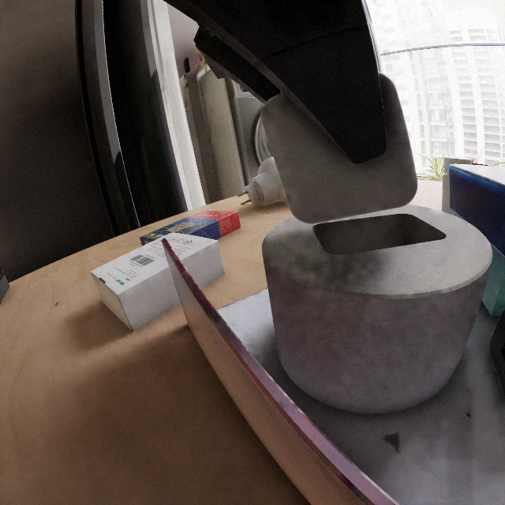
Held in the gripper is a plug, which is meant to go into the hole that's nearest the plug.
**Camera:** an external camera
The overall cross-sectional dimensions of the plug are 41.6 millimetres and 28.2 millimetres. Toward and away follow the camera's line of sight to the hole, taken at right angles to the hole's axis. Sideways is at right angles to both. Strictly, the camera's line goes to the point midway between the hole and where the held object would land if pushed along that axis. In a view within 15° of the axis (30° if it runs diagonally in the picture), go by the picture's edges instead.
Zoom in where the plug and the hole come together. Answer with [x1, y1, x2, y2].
[195, 110, 505, 420]
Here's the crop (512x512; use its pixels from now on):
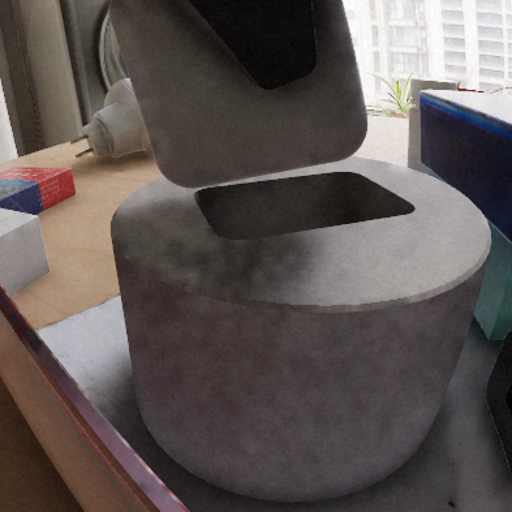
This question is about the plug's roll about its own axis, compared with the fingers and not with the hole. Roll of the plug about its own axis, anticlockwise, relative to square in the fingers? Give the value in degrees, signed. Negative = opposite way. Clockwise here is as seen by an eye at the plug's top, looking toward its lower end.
-15
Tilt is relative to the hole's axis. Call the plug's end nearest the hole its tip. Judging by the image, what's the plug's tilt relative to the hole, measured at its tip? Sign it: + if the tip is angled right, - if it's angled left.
9°
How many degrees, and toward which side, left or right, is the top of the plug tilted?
9 degrees, left
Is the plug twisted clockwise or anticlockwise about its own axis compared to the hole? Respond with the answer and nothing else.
Clockwise
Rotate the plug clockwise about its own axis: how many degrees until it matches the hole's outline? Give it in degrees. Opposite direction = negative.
-15
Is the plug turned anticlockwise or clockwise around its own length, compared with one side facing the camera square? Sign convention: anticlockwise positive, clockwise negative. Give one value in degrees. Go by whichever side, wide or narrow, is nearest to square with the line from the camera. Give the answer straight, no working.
1
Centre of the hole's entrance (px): [301, 198]
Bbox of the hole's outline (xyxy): [189, 169, 424, 243]
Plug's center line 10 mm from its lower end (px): [254, 113]
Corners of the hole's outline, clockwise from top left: [189, 190], [352, 169], [424, 211], [219, 243]
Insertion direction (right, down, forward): [0.16, 0.91, 0.38]
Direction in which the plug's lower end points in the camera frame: [0.31, 0.89, 0.34]
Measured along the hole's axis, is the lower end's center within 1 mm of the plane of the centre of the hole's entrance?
No
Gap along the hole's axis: 8.4 mm
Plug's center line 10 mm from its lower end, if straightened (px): [262, 112]
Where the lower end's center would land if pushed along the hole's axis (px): [266, 198]
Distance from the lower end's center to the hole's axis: 7.7 mm
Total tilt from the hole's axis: 9 deg
